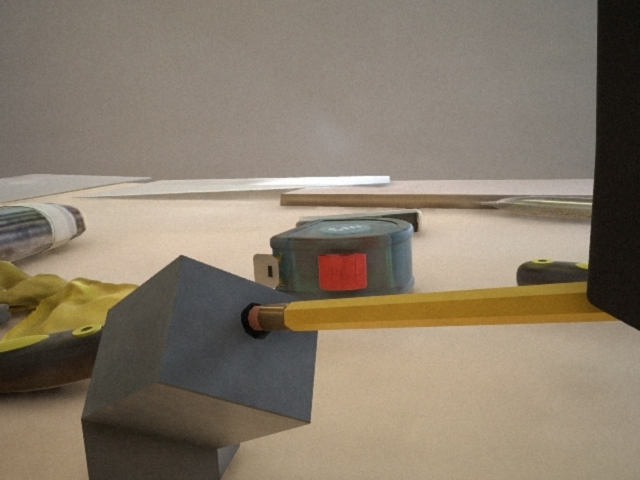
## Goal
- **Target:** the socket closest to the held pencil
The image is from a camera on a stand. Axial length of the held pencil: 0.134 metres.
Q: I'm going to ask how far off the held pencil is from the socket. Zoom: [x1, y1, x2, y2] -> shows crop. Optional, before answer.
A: [180, 240, 330, 390]
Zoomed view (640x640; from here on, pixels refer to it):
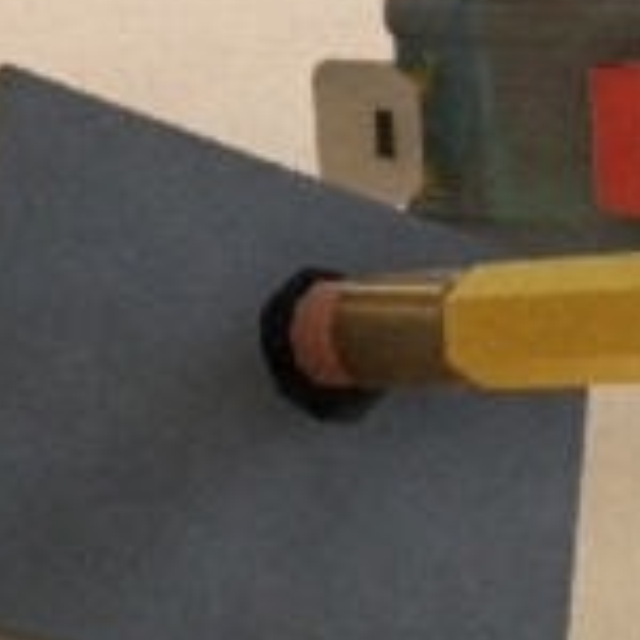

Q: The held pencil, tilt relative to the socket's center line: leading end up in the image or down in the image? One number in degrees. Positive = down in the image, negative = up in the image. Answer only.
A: -17

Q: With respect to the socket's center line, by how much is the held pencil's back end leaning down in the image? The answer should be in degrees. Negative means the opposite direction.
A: 17

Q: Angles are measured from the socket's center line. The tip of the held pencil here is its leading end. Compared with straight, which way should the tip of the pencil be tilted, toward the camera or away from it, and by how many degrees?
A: Away from the camera, 5°

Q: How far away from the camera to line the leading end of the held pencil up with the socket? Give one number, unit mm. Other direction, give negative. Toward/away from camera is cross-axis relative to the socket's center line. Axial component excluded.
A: 0.6

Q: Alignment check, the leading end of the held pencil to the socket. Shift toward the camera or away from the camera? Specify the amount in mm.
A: away, 0.6 mm

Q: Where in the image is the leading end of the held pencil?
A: [326, 334]

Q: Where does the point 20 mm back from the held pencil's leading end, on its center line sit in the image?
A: [551, 323]

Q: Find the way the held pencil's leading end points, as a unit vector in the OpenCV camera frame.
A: [-0.75, 0.11, 0.65]

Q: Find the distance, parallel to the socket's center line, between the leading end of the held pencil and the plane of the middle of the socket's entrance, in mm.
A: 1.1 mm

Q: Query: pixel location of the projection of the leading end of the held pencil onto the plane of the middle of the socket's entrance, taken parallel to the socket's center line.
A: [317, 338]

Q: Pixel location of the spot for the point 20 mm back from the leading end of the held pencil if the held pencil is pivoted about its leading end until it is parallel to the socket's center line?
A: [499, 245]
